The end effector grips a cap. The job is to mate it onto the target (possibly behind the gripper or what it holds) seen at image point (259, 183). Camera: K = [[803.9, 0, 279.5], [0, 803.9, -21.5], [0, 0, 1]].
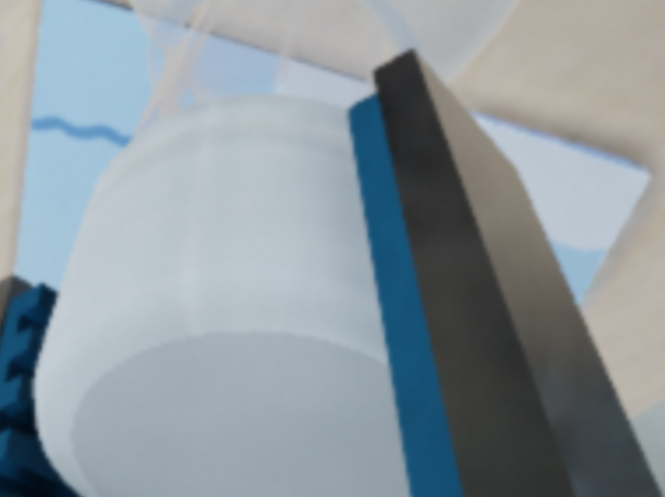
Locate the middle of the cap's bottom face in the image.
(270, 221)
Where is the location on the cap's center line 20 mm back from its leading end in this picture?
(259, 430)
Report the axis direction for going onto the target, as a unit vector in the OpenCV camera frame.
[0.14, -0.46, 0.88]
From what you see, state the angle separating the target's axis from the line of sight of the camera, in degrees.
43°
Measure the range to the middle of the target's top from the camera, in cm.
8.2 cm
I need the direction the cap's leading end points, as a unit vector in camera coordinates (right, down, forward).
[0.03, -0.48, 0.88]
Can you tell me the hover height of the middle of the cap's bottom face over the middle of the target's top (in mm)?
5.0 mm
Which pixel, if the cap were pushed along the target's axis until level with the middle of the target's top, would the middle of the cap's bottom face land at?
(277, 184)
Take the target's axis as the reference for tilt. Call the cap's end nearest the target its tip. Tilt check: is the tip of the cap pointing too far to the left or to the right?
left
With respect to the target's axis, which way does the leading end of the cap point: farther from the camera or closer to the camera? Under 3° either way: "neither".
neither
